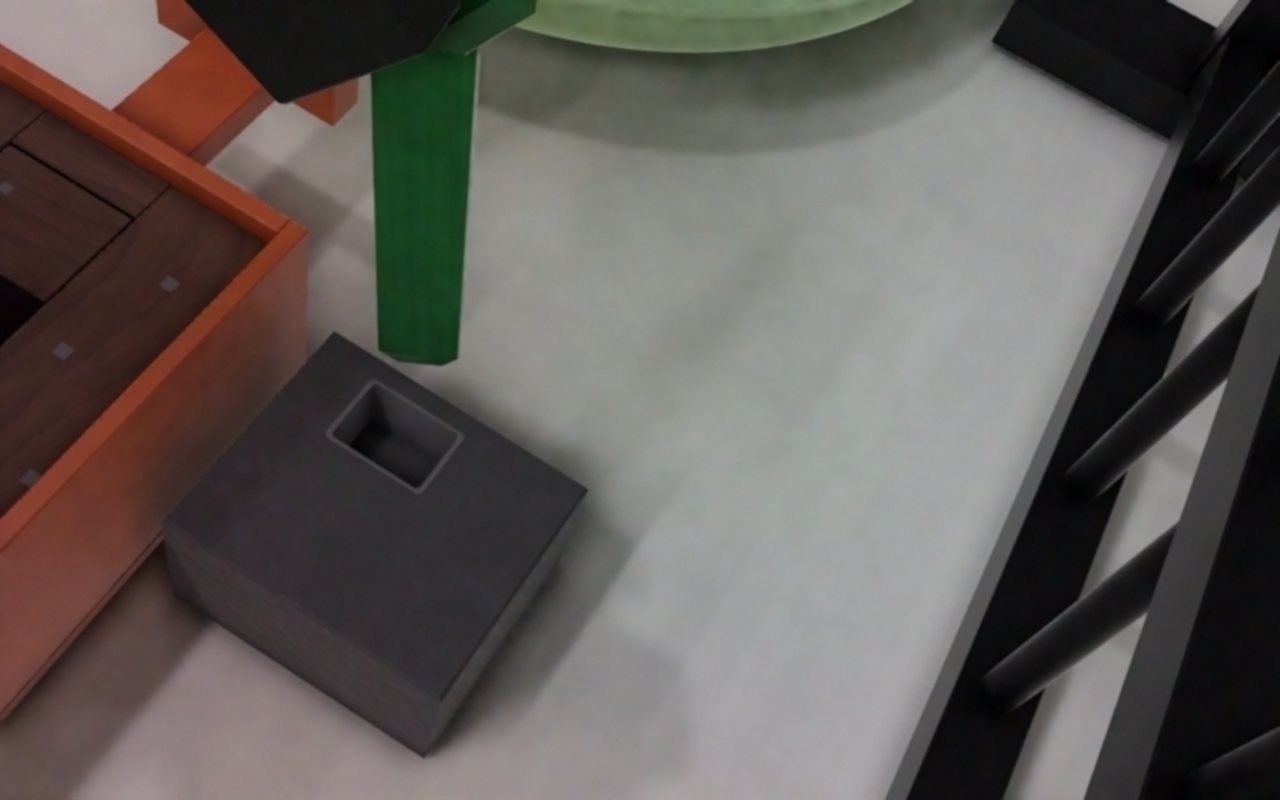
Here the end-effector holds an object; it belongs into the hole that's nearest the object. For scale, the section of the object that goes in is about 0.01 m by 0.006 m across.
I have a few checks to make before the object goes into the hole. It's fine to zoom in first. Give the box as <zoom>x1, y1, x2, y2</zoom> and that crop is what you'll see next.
<zoom>150, 70, 650, 570</zoom>
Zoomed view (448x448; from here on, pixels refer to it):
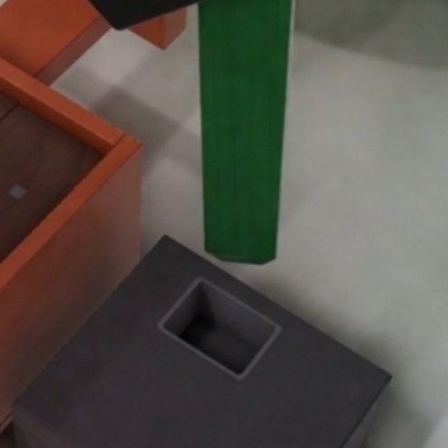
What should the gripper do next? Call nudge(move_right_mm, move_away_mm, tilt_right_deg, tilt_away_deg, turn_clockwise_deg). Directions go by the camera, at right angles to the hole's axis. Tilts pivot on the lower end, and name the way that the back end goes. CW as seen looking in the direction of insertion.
nudge(-1.8, 1.0, 4, -1, 28)
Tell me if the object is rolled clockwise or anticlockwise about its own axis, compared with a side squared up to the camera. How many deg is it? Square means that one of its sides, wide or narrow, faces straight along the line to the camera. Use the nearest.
Clockwise, 6°
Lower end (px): [242, 258]
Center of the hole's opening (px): [220, 327]
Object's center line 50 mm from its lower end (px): [247, 4]
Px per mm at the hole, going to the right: 6.4
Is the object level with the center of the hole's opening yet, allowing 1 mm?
No
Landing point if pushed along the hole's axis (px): [230, 334]
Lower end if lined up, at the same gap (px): [230, 250]
